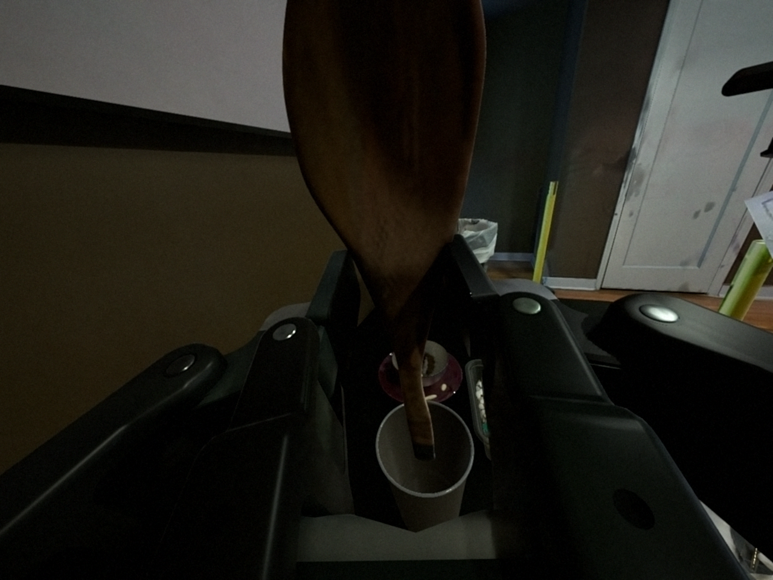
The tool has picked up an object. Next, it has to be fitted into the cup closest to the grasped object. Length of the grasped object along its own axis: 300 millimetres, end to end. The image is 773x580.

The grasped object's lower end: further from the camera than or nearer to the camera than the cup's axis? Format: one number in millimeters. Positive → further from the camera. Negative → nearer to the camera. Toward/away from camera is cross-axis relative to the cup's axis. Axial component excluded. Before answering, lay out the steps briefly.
Bottom at (426, 458), cup at (423, 439)
Gap along the axis ≈ 0.8 mm
Pushed straight in, it lands at (426, 458)
Its miss has a component of 19.7 px nearer to the camera
Scale that way ≈ 1.03 px/mm
Offset = 19.7 / 1.03 = 19.1 mm
=> -19.1

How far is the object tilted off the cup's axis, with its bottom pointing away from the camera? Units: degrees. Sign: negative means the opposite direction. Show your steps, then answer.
If it were straight, the object would be seen about 31° from end-on
It's seen about 15° from end-on
Its tail end leans 31 - 15 = 16° nearer to the camera, so its bottom points further from the camera
=> 16

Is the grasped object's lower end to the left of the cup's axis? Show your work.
Bottom at (426, 458), cup at (423, 439)
Gap along the axis ≈ 0.8 mm
Pushed straight in, it lands at (426, 458)
Its miss has a component of 1.7 px to the right
Scale that way ≈ 1.02 px/mm
Offset = 1.7 / 1.02 = 1.7 mm
=> no

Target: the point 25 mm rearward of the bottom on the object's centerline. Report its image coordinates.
(425, 449)

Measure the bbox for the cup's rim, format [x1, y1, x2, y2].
[377, 401, 470, 493]

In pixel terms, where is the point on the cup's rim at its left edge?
(377, 439)

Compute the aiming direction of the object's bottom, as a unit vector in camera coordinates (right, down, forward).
[0.14, 0.76, 0.63]

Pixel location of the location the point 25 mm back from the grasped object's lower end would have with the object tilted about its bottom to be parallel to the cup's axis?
(424, 441)
